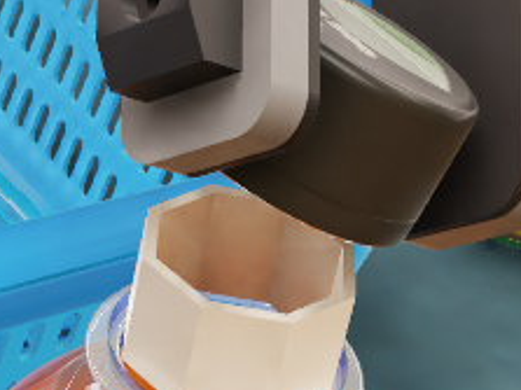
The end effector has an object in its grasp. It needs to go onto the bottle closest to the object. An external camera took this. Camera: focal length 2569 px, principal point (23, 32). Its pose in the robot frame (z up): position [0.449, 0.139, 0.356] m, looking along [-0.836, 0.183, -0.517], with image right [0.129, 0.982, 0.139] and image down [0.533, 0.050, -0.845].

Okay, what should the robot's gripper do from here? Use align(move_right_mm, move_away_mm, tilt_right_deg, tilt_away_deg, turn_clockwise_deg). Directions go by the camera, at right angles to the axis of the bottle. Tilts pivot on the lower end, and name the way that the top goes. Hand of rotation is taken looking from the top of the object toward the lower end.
align(-0.7, 2.1, -18, -16, 0)

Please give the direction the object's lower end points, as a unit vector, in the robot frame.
[0.15, -0.38, -0.91]

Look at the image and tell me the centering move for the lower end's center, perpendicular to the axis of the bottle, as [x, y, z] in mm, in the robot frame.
[-2.2, 0.0, 0.0]

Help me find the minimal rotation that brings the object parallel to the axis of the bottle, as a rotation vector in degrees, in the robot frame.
[23, 9, 0]

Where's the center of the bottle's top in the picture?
(251, 252)

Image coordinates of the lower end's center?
(278, 165)

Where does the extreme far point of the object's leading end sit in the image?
(276, 121)

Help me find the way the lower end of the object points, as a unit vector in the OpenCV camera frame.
[-0.48, 0.83, 0.28]

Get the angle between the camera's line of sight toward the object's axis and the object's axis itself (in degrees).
74 degrees

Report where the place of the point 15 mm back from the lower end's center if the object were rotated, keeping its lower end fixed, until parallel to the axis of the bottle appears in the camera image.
(306, 47)

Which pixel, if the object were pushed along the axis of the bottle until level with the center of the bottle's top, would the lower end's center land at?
(255, 264)
